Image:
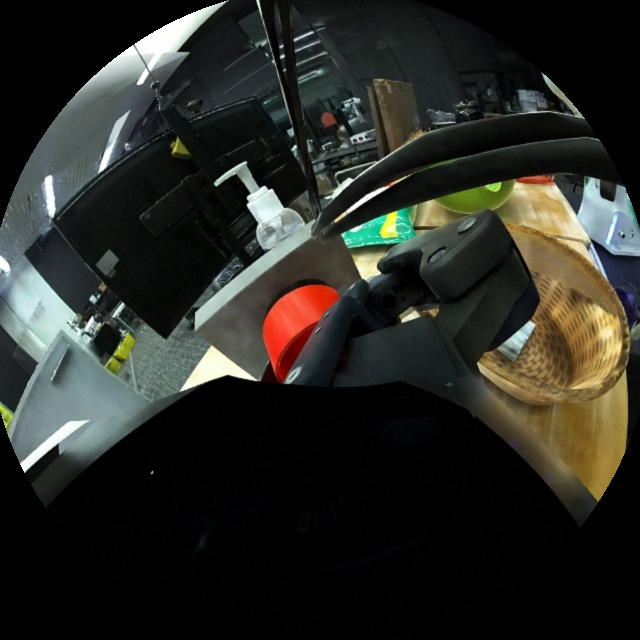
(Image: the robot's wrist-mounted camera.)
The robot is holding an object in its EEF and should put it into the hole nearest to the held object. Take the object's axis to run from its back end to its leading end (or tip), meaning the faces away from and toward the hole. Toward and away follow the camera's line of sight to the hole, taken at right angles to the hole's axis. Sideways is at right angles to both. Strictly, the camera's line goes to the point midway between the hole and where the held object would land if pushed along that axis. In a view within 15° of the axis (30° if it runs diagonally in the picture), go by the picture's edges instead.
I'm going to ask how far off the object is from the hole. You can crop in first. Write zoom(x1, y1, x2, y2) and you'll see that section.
zoom(190, 230, 370, 410)
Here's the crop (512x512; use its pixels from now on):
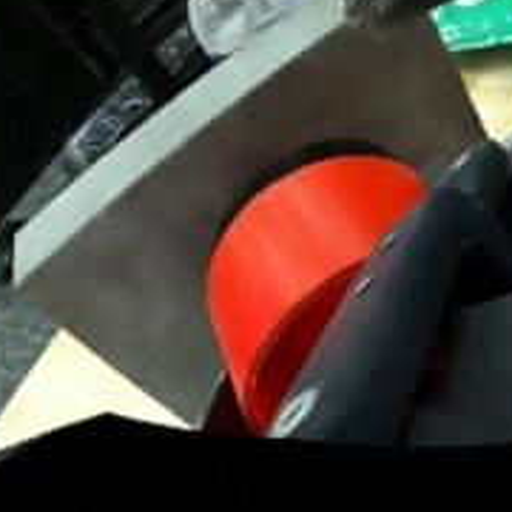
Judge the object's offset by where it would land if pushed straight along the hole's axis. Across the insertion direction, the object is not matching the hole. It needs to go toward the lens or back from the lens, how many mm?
Back from the lens, 9.3 mm.
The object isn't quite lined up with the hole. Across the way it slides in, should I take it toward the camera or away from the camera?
away
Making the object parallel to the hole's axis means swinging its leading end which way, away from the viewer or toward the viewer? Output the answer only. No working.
away
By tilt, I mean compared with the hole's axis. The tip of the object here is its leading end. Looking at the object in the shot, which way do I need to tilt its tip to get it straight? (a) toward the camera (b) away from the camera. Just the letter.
b
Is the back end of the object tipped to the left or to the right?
left
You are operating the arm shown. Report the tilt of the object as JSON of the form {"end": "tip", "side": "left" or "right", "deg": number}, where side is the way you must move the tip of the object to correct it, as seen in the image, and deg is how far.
{"end": "tip", "side": "left", "deg": 4}
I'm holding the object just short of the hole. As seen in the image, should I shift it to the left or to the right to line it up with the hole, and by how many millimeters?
To the right, 1.6 mm
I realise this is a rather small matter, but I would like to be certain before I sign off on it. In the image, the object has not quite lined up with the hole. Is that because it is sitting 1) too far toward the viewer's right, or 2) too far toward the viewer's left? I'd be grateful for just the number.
2
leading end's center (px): (329, 264)
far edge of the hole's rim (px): (376, 315)
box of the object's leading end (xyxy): [206, 153, 439, 355]
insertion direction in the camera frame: [-0.43, -0.49, 0.76]
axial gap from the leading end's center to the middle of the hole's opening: 17.2 mm
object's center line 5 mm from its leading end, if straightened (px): (338, 275)
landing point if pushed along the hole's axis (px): (303, 230)
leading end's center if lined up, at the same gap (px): (353, 283)
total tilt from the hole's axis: 7°
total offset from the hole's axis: 9.4 mm
